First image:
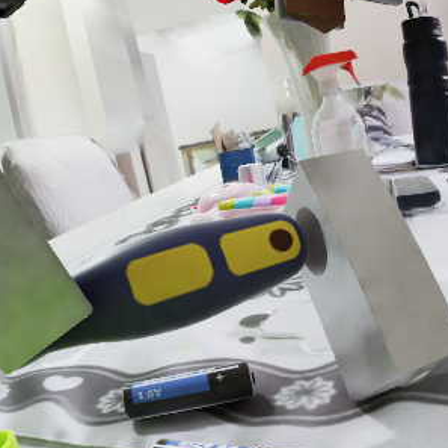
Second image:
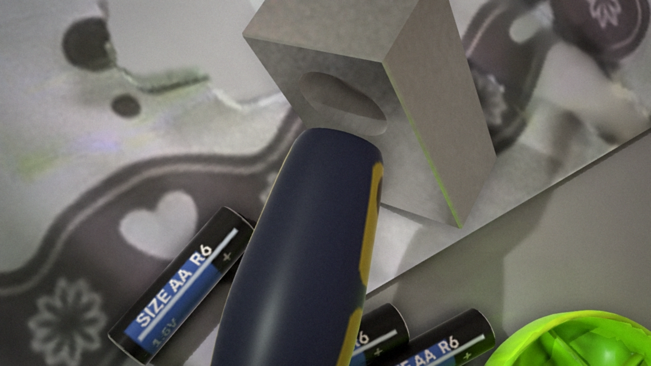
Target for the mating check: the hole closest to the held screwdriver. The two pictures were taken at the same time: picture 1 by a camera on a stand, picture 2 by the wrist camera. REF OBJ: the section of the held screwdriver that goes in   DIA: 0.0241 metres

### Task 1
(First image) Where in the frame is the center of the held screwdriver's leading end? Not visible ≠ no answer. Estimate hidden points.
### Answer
(291, 242)
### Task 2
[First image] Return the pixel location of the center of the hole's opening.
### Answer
(310, 241)
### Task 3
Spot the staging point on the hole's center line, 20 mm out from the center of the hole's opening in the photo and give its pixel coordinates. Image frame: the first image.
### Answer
(258, 255)
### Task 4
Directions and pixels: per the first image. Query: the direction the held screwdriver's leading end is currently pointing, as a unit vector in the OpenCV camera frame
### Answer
[0.91, -0.27, 0.32]
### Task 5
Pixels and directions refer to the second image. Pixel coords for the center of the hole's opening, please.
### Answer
(342, 105)
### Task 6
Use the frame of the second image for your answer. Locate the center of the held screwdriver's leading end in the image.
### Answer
(342, 141)
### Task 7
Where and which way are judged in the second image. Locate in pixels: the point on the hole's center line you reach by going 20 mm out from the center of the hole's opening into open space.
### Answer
(302, 171)
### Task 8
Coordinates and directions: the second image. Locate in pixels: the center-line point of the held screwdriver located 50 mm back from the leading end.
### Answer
(282, 350)
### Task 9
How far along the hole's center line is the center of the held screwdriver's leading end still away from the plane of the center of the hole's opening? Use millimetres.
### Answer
9.0 mm
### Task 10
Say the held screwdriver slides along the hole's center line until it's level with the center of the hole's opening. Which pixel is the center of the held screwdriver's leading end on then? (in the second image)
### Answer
(360, 111)
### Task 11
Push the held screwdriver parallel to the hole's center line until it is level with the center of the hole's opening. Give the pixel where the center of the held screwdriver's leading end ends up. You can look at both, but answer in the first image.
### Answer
(314, 235)
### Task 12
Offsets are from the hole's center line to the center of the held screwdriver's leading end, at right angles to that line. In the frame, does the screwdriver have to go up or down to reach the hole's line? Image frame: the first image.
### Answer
It has to go down in the frame.
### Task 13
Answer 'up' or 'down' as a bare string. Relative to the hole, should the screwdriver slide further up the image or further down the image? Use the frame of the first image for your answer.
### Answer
down
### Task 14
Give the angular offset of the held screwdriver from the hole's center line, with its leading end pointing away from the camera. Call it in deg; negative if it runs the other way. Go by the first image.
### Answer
13.3
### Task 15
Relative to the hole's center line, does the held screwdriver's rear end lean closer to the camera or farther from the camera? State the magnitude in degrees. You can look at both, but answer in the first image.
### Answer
closer, 13.3°
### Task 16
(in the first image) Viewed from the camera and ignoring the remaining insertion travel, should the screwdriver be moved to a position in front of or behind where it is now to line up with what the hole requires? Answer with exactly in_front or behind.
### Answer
behind
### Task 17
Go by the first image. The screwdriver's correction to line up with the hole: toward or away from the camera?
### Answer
Away
